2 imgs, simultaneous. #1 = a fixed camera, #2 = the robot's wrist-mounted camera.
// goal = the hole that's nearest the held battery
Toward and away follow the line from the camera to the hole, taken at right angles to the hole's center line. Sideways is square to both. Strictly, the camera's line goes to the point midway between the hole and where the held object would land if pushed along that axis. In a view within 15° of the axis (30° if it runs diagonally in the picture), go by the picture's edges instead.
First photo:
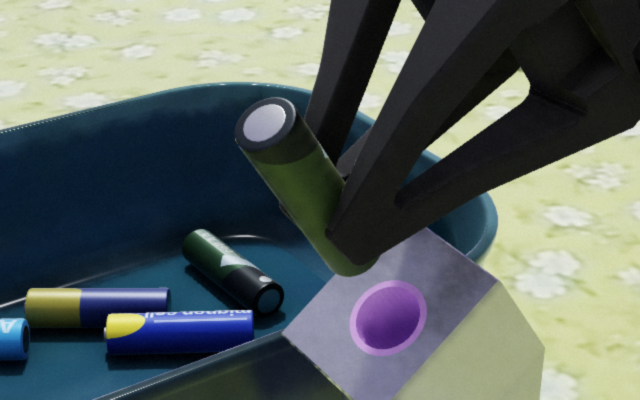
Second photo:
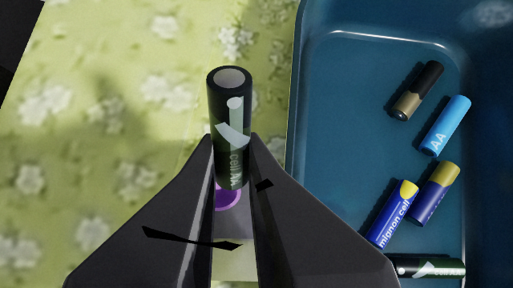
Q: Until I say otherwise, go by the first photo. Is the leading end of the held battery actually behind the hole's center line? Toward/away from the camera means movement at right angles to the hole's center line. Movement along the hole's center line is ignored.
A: Yes

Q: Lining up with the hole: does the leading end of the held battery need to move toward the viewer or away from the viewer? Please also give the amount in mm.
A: 7.6 mm toward

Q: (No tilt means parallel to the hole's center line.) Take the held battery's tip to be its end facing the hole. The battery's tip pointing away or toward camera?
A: toward

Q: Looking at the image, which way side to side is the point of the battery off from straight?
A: Left
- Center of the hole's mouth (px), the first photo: (387, 317)
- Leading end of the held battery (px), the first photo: (357, 255)
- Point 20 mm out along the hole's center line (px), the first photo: (354, 279)
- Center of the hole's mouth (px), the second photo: (219, 192)
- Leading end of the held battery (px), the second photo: (232, 178)
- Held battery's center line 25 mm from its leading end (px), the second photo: (230, 136)
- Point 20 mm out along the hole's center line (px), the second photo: (215, 162)
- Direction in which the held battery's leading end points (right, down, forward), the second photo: [-0.04, 0.66, 0.75]
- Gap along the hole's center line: 16.0 mm
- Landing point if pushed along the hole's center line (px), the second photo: (233, 202)
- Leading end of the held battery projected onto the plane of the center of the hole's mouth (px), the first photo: (383, 286)

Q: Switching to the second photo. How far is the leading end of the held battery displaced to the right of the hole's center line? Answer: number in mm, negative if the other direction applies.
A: 6.0

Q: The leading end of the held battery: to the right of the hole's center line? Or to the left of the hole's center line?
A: Right

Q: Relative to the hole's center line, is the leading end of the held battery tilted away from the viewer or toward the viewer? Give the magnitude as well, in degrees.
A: 3.9° away

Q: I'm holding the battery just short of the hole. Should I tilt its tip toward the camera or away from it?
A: Toward the camera.
